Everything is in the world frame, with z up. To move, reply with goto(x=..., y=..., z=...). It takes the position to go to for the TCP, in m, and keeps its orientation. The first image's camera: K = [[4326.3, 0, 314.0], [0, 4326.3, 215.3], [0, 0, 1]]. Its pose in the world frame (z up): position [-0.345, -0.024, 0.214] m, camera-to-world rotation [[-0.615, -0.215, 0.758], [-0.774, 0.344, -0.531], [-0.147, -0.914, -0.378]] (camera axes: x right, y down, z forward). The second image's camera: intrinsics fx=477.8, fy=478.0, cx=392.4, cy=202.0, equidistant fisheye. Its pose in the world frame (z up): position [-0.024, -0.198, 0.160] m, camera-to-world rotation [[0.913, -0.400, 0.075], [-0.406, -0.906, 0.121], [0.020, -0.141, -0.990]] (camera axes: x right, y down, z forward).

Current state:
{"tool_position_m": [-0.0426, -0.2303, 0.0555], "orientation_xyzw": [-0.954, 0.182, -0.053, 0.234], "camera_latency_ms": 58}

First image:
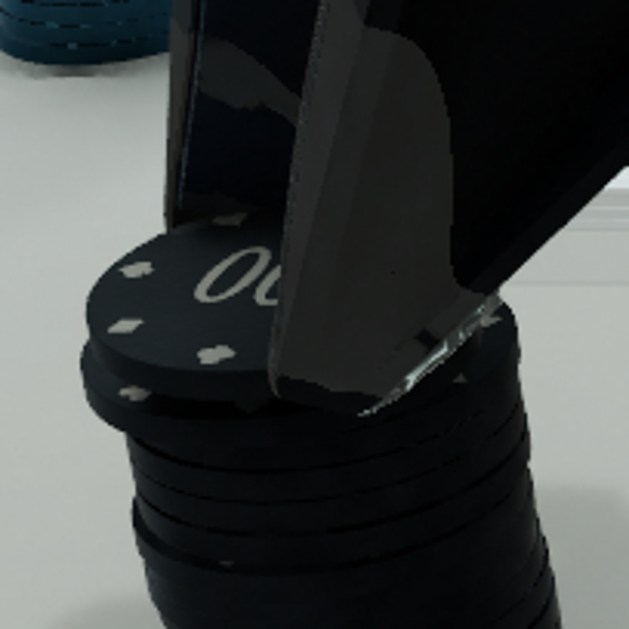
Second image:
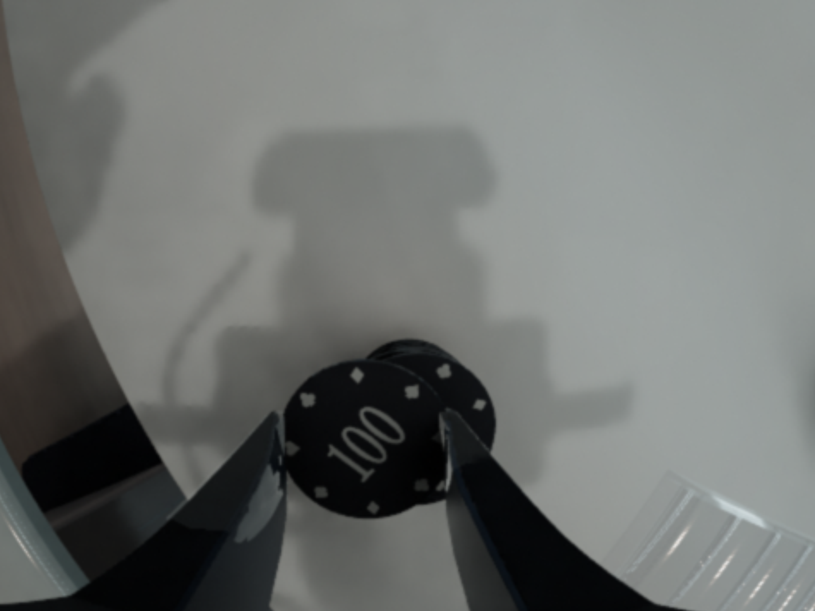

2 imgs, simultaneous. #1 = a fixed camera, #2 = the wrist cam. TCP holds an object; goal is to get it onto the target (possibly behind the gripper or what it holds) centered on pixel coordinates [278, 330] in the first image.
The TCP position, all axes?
[-0.0426, -0.2303, 0.0555]
